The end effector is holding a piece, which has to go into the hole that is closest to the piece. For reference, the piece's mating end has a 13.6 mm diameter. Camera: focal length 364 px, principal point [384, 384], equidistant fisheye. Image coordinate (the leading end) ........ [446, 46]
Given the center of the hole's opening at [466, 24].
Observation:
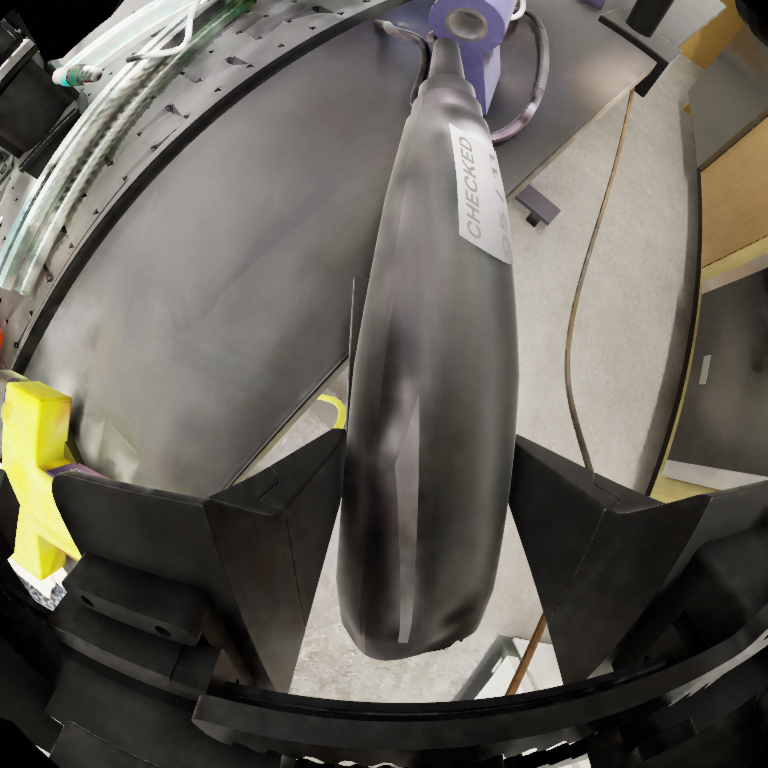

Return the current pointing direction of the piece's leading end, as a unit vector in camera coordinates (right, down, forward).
[0.07, -1.00, -0.04]
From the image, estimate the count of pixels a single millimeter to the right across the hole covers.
2.3
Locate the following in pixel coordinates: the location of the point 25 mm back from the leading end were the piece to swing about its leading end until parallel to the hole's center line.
[429, 77]
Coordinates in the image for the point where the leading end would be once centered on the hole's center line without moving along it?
[454, 47]
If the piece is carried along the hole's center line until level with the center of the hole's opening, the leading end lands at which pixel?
[459, 23]
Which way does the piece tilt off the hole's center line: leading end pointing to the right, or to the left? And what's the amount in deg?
16° left
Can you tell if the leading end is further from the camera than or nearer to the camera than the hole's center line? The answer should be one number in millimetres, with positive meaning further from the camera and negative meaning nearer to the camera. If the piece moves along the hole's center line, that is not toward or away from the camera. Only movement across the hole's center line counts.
+1
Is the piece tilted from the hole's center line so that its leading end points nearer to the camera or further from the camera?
Nearer
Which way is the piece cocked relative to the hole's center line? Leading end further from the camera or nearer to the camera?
Nearer
